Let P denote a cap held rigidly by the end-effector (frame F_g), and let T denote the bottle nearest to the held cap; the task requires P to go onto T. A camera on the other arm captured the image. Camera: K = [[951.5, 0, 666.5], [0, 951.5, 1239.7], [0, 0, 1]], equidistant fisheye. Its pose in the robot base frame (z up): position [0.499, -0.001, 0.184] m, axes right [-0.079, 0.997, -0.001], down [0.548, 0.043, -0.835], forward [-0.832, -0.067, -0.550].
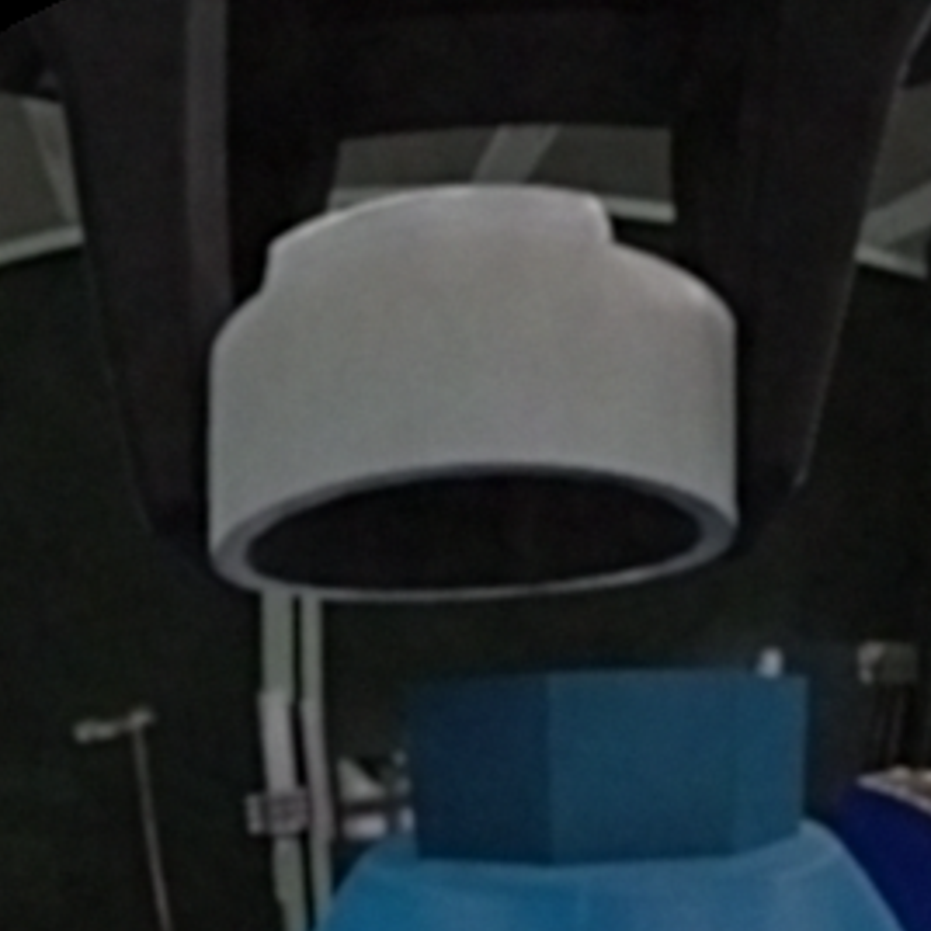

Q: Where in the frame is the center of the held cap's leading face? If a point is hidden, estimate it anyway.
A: (473, 546)
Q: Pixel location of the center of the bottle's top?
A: (595, 674)
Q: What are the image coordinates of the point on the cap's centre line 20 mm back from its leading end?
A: (476, 283)
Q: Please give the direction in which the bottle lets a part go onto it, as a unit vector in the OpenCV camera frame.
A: [0.00, 0.84, 0.55]
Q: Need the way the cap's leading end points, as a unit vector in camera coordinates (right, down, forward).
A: [0.01, 0.89, 0.46]
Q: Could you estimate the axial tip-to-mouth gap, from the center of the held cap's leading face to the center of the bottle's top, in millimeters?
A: 8.8 mm
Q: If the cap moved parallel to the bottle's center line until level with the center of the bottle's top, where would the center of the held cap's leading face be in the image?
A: (478, 680)
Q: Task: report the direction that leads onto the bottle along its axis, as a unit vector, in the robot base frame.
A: [0.00, 0.00, -1.00]
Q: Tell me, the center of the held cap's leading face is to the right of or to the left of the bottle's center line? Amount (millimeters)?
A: Left, 7.4 mm
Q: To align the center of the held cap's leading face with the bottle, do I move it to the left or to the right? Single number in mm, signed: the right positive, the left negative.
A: 7.4
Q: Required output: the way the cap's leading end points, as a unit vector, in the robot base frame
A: [0.11, 0.02, -0.99]
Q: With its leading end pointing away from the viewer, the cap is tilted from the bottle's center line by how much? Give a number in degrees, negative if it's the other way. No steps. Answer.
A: -6
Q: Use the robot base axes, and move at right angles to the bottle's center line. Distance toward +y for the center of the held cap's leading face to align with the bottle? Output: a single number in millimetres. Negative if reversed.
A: 6.8
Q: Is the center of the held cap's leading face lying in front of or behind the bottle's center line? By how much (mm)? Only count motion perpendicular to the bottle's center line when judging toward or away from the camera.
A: Unclear from this view: probably between 11.0 mm in front and 5.0 mm behind. A closer look or another angle would help.
